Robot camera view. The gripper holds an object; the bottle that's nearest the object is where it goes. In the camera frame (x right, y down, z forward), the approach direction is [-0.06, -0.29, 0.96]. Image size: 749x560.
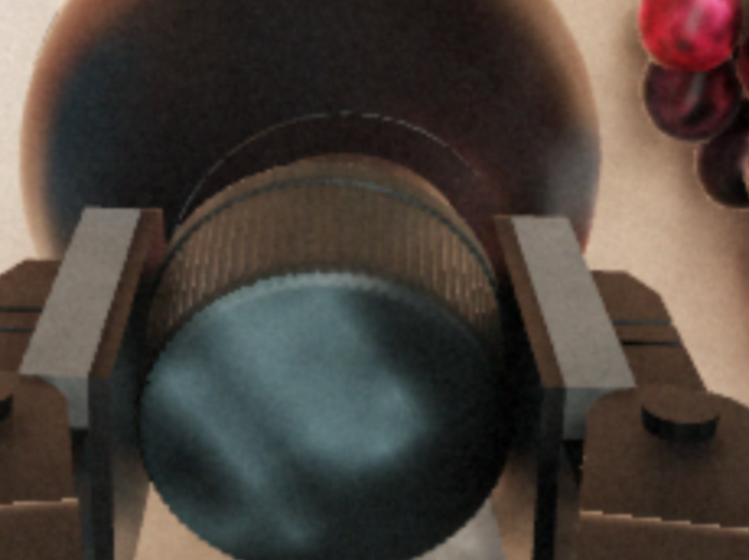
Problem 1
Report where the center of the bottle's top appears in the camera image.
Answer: (340, 281)

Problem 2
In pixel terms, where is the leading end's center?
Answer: (324, 319)

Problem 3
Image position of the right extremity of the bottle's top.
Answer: (511, 242)

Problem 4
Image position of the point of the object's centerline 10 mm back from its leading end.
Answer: (323, 382)

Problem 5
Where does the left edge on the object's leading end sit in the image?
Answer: (153, 348)

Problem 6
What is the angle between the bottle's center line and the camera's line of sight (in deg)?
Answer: 22

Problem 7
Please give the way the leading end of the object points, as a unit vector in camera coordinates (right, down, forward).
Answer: [0.02, -0.43, 0.90]

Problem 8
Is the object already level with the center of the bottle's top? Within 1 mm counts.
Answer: No

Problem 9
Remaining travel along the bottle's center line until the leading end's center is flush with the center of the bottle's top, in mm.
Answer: 9.1 mm

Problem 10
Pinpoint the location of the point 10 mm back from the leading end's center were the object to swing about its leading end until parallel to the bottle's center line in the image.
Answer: (334, 365)

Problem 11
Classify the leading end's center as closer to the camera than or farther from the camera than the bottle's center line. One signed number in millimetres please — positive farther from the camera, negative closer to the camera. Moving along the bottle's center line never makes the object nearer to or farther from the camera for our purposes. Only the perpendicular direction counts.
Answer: -0.5

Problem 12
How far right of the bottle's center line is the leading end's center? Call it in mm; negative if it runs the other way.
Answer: -2.2

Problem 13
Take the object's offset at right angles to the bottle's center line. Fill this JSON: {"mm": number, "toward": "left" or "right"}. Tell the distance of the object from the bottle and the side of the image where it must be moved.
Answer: {"mm": 2.2, "toward": "right"}

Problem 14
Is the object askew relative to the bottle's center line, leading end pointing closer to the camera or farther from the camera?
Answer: Closer

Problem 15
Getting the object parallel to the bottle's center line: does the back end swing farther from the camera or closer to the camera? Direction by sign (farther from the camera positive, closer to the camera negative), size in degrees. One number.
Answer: -8
